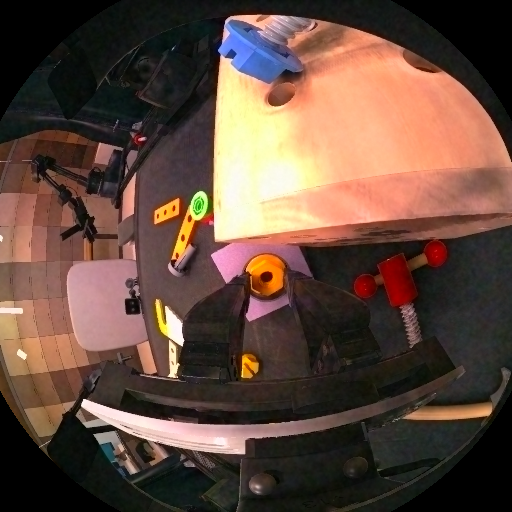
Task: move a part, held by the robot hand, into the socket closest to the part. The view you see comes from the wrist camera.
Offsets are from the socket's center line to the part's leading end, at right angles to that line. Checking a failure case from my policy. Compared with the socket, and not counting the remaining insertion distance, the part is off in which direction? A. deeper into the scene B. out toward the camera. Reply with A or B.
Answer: B
